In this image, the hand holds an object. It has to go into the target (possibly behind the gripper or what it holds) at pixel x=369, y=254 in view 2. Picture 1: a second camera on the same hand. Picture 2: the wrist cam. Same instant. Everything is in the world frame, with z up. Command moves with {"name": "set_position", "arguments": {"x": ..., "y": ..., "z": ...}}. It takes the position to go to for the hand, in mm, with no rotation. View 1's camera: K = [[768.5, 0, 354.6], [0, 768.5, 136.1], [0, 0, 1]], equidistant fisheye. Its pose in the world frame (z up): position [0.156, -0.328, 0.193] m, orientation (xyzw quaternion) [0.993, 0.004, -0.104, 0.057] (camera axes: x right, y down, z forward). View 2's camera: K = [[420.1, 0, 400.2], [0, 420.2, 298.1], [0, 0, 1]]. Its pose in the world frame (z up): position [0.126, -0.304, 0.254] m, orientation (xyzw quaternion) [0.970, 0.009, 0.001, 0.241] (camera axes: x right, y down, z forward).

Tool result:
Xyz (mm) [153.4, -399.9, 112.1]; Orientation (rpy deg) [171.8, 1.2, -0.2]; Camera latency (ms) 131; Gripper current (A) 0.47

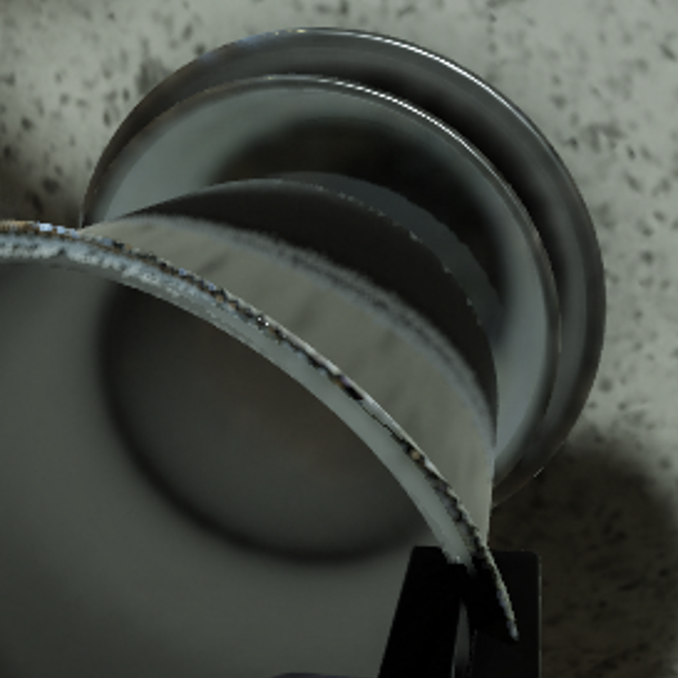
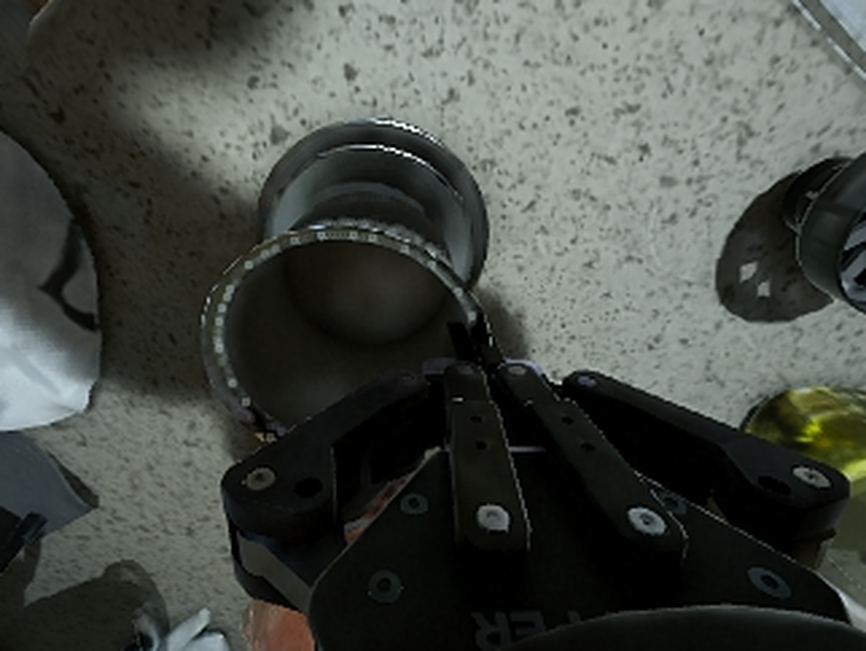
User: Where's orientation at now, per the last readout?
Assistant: [171.8, 1.2, -0.2]
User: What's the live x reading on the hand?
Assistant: 153.4
